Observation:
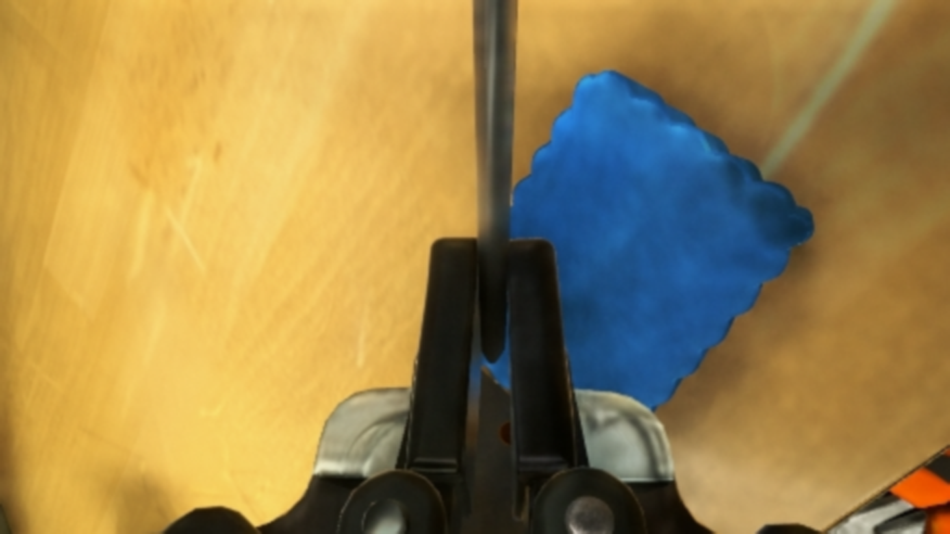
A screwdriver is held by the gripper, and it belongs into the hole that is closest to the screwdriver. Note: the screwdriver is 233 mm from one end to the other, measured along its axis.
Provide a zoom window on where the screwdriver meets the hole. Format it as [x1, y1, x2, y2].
[310, 200, 630, 520]
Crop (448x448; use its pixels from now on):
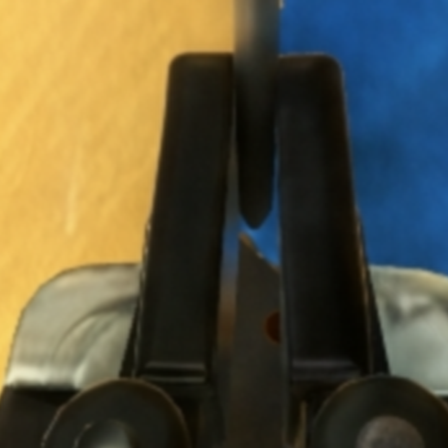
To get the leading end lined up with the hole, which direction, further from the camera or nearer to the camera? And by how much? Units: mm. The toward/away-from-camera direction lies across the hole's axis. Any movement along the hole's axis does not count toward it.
Further, 4.3 mm
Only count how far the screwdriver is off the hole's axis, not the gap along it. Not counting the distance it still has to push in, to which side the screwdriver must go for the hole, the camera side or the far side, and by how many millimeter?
To the far side, 4.3 mm.
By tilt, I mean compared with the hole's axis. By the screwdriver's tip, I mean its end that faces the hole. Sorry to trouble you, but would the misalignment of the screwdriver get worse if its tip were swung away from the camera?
Yes
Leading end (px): (254, 224)
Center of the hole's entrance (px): (285, 326)
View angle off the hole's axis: 35 degrees
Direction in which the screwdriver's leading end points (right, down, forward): [0.04, 0.69, 0.72]
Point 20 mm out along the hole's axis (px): (289, 239)
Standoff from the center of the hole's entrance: 27.4 mm
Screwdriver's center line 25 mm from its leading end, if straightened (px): (257, 67)
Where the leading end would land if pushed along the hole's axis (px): (253, 349)
